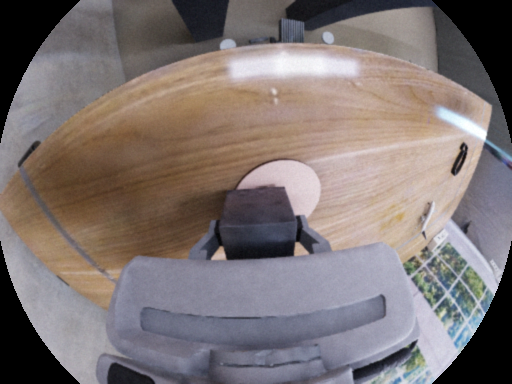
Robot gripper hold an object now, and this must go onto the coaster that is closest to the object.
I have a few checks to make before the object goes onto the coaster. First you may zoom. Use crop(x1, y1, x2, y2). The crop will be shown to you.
crop(130, 100, 350, 320)
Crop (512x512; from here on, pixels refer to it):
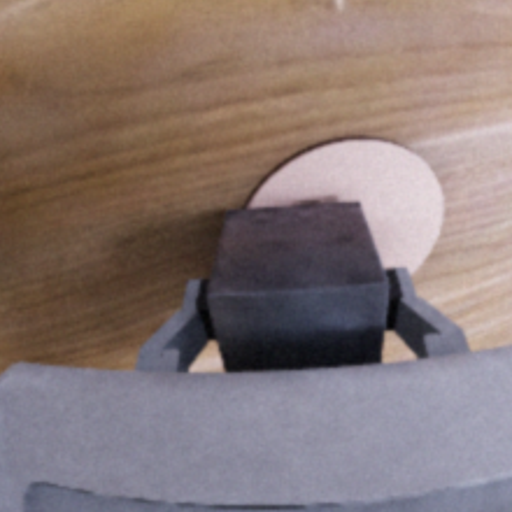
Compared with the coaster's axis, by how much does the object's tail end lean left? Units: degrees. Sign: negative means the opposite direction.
7
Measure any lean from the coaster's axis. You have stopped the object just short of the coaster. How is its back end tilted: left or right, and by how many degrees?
Left, 7°
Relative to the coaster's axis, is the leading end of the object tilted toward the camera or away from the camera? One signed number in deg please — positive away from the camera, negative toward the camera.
10
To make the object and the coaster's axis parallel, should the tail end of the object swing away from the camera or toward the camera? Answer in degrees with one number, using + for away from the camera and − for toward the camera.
10
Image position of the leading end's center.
(297, 262)
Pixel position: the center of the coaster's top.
(346, 240)
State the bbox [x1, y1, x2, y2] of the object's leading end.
[225, 199, 360, 314]
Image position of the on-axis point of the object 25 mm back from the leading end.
(299, 300)
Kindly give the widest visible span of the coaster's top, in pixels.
218
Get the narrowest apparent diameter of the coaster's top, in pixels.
162
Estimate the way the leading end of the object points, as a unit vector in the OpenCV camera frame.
[-0.02, -0.47, 0.88]
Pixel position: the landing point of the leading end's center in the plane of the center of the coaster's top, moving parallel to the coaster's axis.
(293, 249)
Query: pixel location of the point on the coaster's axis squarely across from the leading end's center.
(352, 252)
